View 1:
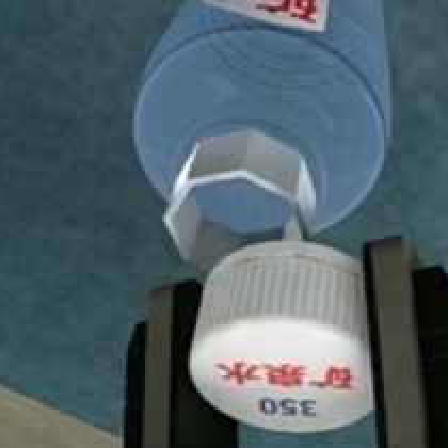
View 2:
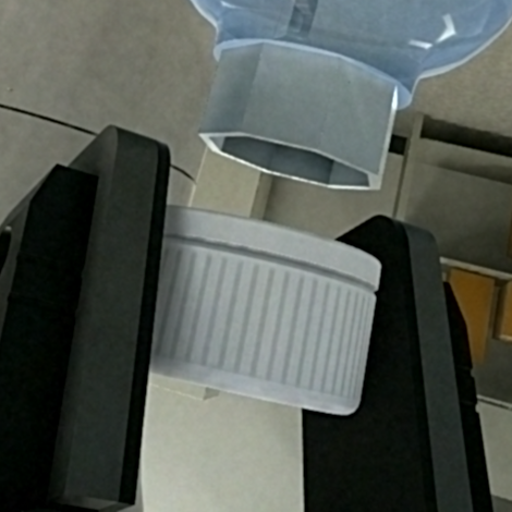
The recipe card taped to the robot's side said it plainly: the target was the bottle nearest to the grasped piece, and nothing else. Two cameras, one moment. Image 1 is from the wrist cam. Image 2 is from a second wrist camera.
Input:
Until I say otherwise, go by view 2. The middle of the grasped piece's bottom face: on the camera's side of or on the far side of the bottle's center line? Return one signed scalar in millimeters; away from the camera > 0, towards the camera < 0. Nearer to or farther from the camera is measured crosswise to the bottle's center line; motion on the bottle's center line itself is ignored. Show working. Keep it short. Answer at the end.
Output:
View 2: leading end at (248,236), bottle at (290,162)
View 1: leading end at (295,306), bottle at (236,229)
Let g be the gap along the axis, d the offset away from view 2's camera, and s the offset to the right in view 2
s ≈ -3.0 mm
In view 2 it looks 10.1 mm out along the axis: 0.98 g + 0.18 d = 10.1
In view 1 it looks 13.2 mm across the axis (right is positive): -0.89 d - 0.45 s = 13.2
Solving: g = 12.8 mm, d = -13.3 mm
Final answer: -13.3
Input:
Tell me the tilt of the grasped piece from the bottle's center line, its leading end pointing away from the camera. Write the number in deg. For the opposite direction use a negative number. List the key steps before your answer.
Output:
If it were straight, the grasped piece would be seen about 85° from end-on
It's seen about 83° from end-on
Its tail end leans 85 - 83 = 2° towards the camera, so its leading end points away from the camera
Final answer: +2
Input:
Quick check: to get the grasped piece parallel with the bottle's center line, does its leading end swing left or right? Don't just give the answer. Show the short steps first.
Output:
Leading end at (248,236)
10 mm back along its center line: (231,322)
If it were straight, that would be at (227,321)
The difference has a component of 4.4 px right
At about 8.37 px/mm, that's 4.4 / 8.37 = 0.5 mm
Its tail end leans asin(0.5 / 10) = 3° that way, so its leading end points left
Final answer: Right
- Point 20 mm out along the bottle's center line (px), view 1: (218,308)
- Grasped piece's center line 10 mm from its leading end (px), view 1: (290,351)
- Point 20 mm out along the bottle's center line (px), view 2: (254,307)
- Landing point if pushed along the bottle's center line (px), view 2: (273,138)
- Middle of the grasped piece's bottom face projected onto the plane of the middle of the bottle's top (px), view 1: (301,257)
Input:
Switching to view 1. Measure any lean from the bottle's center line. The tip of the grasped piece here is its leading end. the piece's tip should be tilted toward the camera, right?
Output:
no
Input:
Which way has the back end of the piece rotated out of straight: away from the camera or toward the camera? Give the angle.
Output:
Away from the camera, 3°
